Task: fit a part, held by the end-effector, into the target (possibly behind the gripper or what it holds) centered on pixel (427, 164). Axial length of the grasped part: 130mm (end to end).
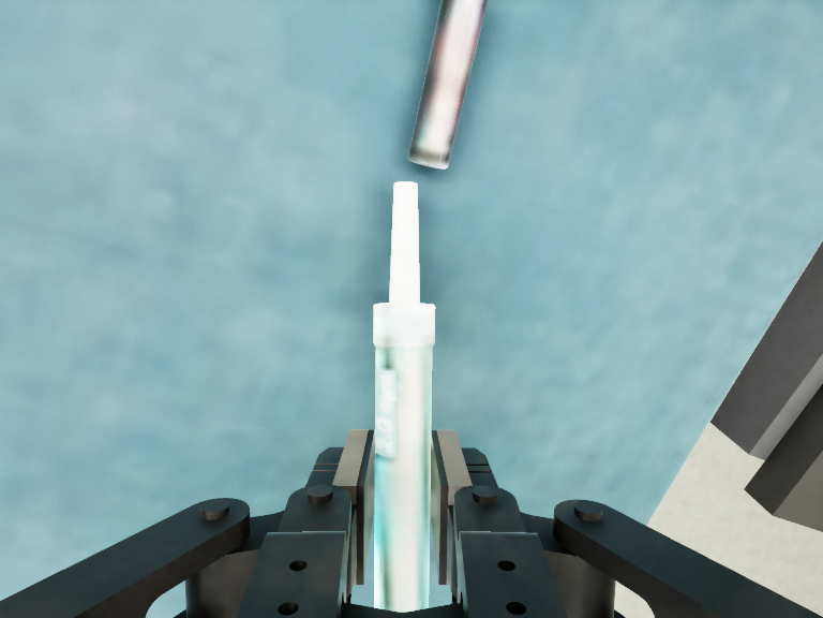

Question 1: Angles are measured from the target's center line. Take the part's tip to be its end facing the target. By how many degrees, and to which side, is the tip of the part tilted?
12° to the left

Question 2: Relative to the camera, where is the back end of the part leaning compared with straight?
Toward the camera

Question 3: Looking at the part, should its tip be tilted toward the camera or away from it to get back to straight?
toward

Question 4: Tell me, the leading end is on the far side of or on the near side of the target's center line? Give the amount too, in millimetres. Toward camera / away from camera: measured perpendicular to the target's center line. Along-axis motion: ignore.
Unclear from this view: somewhere between 20.0 mm to the near side and 6.0 mm to the near side. A closer look or another angle would help.
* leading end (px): (405, 183)
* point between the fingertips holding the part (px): (402, 475)
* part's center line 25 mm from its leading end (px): (404, 281)
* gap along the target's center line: 5.0 mm
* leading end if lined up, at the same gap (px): (423, 183)
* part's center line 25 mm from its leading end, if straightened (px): (385, 275)
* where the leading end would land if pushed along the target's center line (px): (410, 163)
